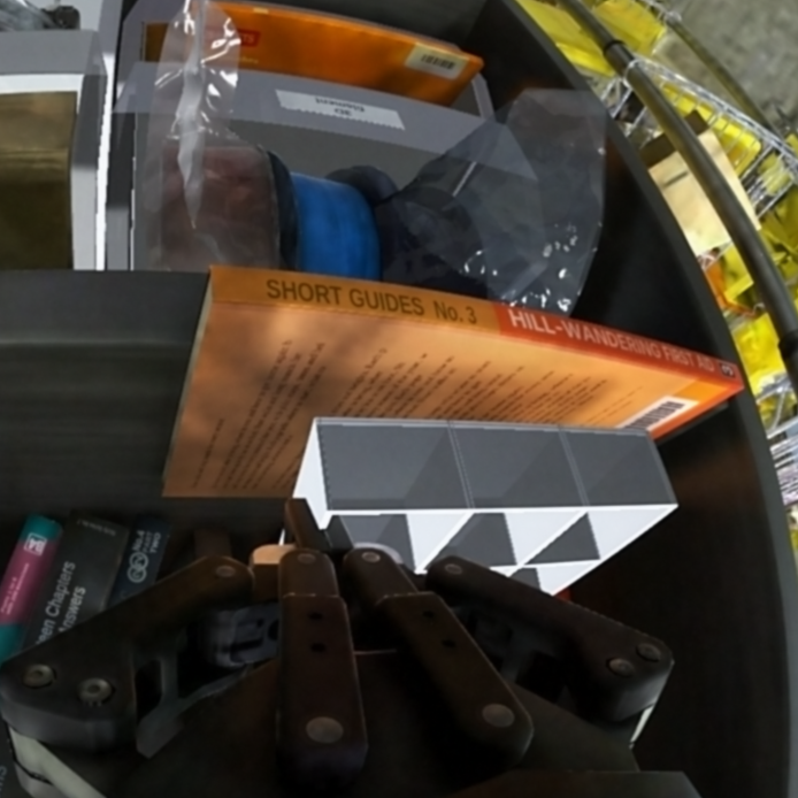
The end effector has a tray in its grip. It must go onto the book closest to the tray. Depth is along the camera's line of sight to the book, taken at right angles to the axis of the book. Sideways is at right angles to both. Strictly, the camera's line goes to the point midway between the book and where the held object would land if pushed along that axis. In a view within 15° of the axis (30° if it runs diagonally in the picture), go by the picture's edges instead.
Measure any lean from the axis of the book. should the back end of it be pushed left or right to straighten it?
left

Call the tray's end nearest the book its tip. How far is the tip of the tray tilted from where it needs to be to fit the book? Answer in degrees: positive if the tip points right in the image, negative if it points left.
-2°

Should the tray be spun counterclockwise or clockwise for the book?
Clockwise

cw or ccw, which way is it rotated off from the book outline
ccw

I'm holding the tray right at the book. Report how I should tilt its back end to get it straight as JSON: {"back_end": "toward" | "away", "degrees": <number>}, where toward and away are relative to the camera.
{"back_end": "away", "degrees": 10}

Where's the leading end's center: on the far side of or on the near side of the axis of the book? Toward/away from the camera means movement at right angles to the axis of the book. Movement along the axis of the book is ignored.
near side

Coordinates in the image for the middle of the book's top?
(460, 442)

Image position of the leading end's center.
(454, 494)

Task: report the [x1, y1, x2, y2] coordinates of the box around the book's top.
[165, 322, 729, 498]

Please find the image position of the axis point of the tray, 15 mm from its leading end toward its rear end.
(462, 533)

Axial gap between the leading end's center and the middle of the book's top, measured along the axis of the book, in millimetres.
22.0 mm

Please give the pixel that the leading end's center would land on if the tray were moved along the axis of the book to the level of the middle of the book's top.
(443, 436)

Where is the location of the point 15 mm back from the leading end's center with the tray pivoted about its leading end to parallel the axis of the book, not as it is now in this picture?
(460, 536)
